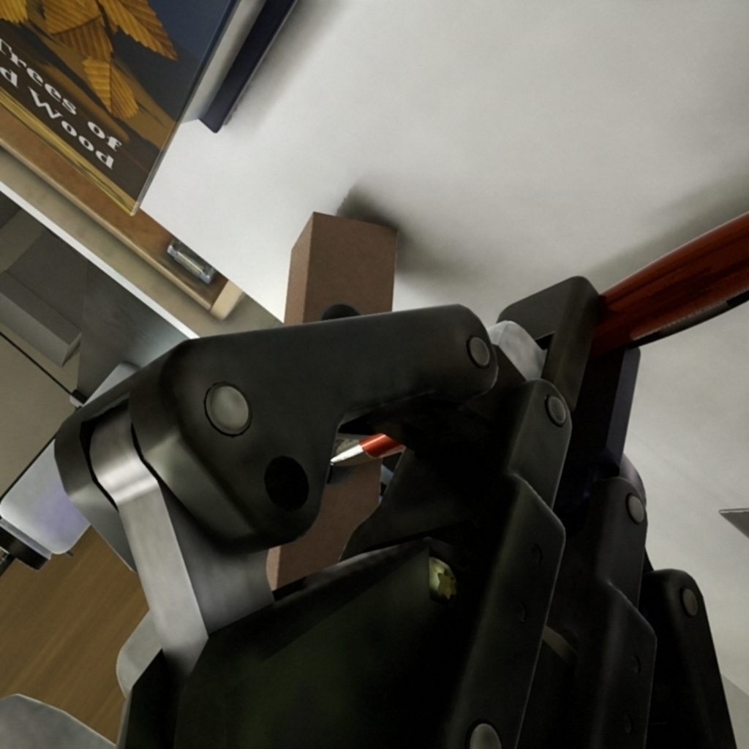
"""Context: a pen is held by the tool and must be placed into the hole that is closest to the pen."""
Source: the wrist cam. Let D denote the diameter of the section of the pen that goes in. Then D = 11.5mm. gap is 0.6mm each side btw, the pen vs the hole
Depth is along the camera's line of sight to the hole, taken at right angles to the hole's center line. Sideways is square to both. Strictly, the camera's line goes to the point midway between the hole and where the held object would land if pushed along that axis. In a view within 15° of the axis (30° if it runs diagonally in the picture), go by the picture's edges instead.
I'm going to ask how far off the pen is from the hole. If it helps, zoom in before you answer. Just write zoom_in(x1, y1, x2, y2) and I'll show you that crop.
zoom_in(270, 410, 400, 540)
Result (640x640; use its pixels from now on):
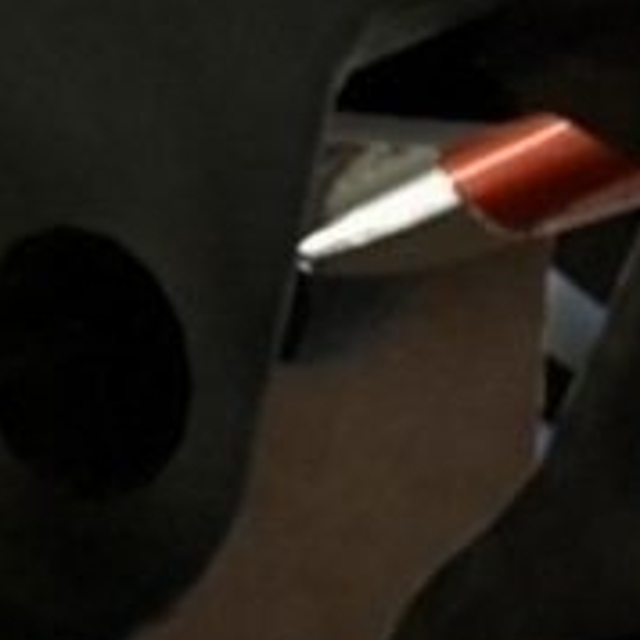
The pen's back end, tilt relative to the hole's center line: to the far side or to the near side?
far side
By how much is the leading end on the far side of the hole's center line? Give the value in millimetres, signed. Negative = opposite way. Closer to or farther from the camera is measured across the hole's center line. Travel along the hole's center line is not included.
-0.6
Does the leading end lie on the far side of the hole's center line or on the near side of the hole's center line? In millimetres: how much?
near side, 0.6 mm
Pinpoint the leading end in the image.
(308, 241)
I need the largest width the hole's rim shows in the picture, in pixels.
232 px
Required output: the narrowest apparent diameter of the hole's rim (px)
219 px
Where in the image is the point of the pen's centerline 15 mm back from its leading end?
(497, 144)
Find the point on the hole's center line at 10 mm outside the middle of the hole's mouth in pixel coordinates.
(350, 222)
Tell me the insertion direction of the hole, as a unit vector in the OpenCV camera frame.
[-0.31, 0.23, 0.92]
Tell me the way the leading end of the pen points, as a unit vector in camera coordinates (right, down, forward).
[-0.68, 0.40, 0.61]
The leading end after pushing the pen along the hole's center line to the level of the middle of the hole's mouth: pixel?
(291, 250)
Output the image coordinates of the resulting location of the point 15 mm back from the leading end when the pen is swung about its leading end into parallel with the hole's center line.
(386, 201)
